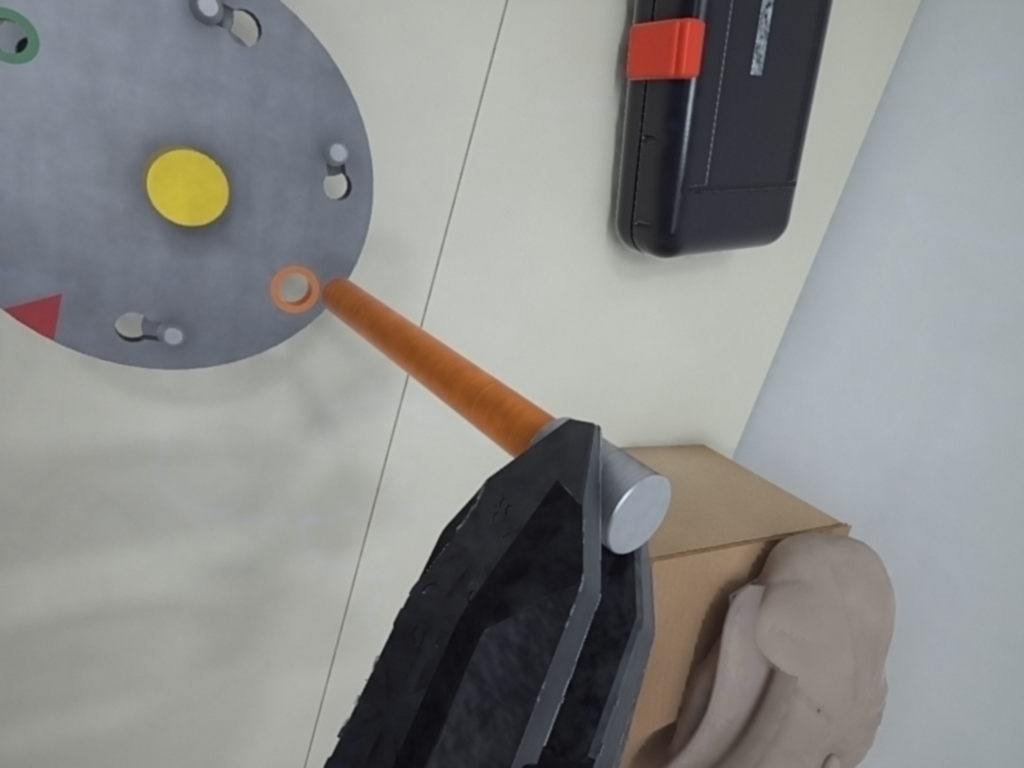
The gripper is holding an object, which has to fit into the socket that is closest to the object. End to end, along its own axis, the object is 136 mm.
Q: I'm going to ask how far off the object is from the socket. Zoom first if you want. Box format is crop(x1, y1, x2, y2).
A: crop(250, 170, 400, 320)
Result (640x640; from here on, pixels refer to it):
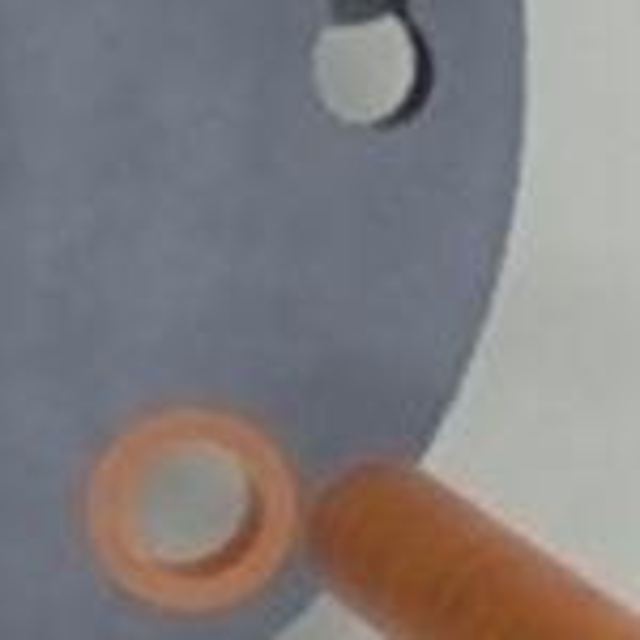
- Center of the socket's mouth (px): (193, 510)
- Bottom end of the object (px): (362, 521)
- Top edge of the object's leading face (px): (356, 460)
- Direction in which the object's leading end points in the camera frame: [-0.60, -0.39, 0.70]
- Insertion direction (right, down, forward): [-0.52, -0.35, 0.78]
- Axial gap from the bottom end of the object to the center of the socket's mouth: 41.8 mm
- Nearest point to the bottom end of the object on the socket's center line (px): (328, 638)
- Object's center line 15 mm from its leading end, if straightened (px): (424, 571)
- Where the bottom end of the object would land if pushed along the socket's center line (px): (221, 409)

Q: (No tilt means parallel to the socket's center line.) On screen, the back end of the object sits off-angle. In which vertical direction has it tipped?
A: Down

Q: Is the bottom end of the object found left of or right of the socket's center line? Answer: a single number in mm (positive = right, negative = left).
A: 3.6

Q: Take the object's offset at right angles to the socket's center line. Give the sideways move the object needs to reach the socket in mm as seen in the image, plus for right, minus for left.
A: -3.6 mm

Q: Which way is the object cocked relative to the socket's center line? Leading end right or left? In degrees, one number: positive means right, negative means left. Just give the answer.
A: -5.3

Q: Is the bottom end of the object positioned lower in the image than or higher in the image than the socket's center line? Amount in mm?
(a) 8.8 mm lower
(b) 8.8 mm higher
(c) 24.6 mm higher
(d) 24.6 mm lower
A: b

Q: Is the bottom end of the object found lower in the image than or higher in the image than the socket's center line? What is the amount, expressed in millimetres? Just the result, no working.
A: 8.8 mm higher
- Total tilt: 6.6°
